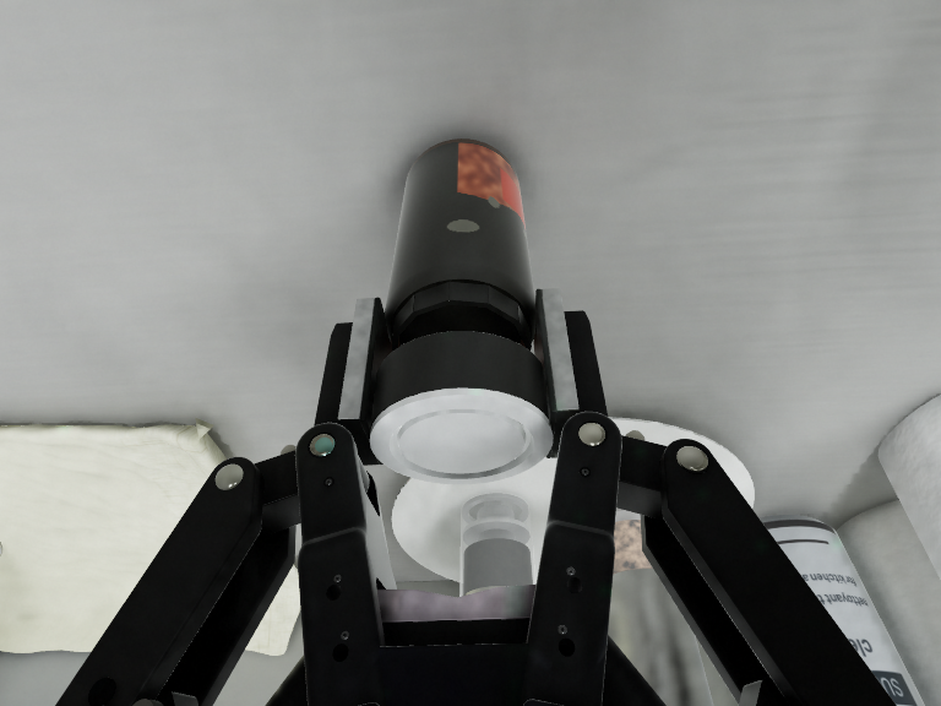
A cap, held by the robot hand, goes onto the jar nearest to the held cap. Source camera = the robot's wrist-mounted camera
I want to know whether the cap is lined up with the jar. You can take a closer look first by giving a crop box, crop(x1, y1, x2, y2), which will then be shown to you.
crop(330, 240, 580, 490)
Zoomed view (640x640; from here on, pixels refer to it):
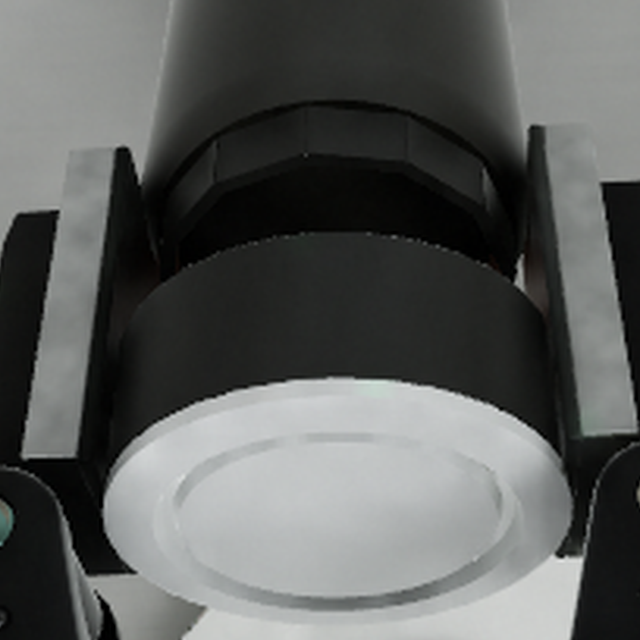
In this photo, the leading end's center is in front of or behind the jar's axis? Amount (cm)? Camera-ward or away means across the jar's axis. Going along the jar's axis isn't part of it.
Behind, 0.18 cm
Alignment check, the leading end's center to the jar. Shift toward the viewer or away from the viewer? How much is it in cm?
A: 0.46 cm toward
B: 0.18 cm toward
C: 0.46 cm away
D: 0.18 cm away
B
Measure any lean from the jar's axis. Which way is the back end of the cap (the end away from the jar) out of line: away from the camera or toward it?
Away from the camera
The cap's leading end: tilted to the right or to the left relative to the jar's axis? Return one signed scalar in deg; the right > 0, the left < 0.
-0.9
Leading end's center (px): (337, 371)
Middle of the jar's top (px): (336, 291)
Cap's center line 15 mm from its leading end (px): (338, 510)
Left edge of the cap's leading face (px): (118, 372)
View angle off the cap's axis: 55.2°
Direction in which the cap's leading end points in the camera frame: [-0.02, -0.79, 0.62]
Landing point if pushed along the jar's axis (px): (337, 304)
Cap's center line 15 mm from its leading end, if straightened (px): (335, 500)
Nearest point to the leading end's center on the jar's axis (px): (335, 358)
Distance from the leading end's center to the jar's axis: 0.18 cm
